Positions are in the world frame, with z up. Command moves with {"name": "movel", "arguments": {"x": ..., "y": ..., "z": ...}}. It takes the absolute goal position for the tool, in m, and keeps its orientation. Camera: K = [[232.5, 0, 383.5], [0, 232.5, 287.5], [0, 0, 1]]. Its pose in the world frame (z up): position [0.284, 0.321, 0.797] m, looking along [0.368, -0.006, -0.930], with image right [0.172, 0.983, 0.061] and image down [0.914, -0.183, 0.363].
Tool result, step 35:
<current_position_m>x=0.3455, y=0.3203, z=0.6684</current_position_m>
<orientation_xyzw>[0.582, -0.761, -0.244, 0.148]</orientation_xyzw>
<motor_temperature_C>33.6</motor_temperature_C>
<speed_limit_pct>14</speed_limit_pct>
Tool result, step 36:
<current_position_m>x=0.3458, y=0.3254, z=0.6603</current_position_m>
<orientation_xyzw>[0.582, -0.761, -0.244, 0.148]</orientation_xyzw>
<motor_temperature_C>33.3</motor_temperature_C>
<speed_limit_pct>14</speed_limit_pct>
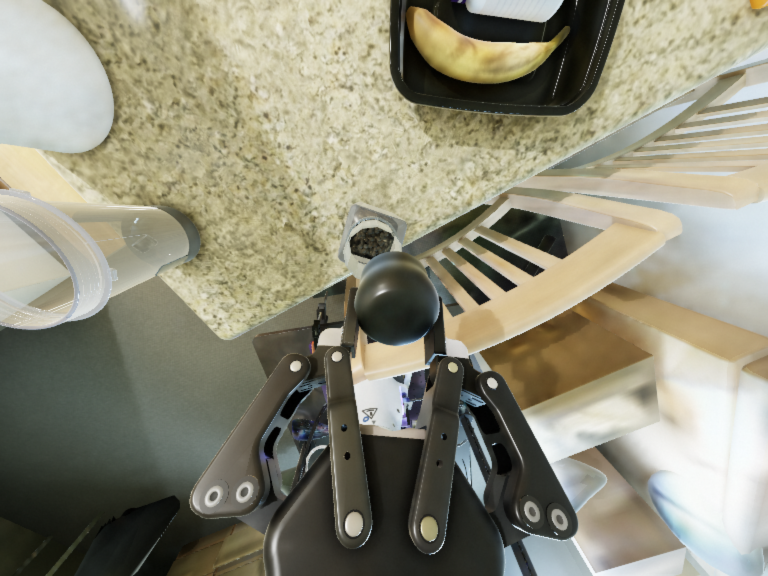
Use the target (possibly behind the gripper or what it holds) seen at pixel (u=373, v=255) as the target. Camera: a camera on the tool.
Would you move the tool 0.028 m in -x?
{"name": "movel", "arguments": {"x": 0.3178, "y": 0.3254, "z": 0.6603}}
